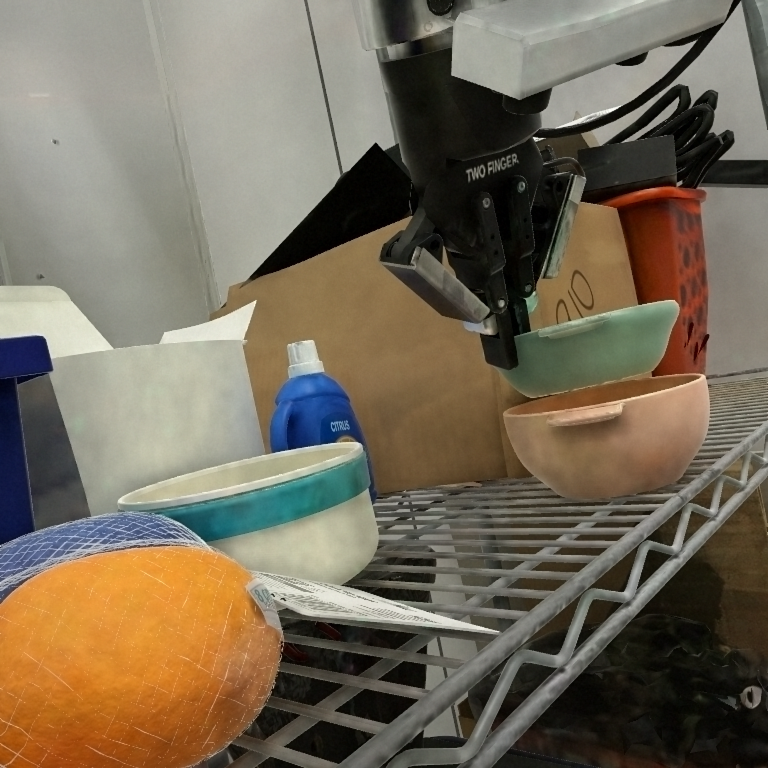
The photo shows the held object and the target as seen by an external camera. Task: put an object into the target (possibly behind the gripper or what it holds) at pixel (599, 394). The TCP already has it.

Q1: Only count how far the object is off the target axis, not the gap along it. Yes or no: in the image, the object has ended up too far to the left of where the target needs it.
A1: Yes

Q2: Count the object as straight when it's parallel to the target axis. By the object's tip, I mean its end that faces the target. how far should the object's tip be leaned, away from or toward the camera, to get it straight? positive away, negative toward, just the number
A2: +3°

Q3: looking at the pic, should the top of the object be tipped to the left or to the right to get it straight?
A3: right

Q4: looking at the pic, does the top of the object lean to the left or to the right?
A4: left
